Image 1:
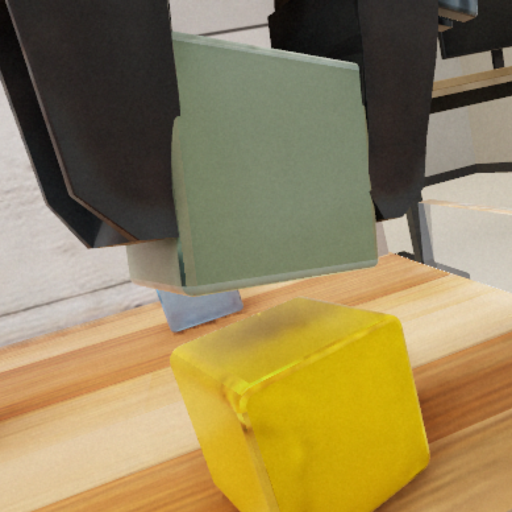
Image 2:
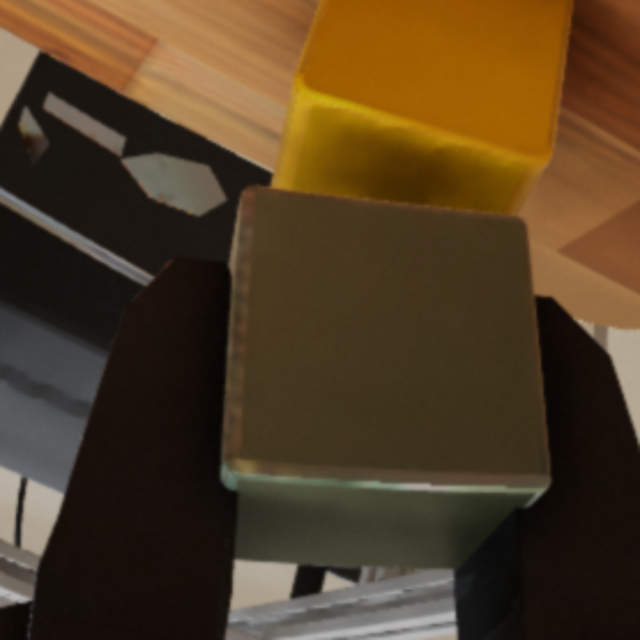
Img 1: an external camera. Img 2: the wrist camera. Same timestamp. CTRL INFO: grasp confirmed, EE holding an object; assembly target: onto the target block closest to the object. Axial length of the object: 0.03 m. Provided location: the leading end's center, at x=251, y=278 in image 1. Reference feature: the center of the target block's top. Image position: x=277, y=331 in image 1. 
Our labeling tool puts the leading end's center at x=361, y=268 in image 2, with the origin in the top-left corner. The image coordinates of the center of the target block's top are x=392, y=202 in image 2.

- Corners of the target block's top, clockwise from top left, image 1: x=166, y=349, x=302, y=292, x=399, y=311, x=236, y=394
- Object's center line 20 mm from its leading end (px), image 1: x=238, y=148
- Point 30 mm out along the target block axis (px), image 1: x=223, y=145
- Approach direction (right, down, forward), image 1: [0.21, 0.94, 0.28]
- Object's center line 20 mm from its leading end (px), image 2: x=363, y=436
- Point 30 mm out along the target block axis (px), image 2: x=335, y=439
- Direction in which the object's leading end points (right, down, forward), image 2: [-0.04, -0.76, 0.65]
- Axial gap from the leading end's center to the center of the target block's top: 9.7 mm
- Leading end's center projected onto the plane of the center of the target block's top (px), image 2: x=379, y=197
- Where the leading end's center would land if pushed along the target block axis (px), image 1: x=268, y=334
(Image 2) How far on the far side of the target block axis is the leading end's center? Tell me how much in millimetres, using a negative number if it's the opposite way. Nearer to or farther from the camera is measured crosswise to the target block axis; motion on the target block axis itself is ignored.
-0.4
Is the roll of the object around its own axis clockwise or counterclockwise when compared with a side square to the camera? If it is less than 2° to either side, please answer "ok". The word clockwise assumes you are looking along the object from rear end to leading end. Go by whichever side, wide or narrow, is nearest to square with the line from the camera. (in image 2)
Clockwise
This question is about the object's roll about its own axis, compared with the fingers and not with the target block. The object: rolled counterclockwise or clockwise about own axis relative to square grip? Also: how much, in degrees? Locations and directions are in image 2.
0.9° clockwise
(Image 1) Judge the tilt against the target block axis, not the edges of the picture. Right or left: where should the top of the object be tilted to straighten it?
left
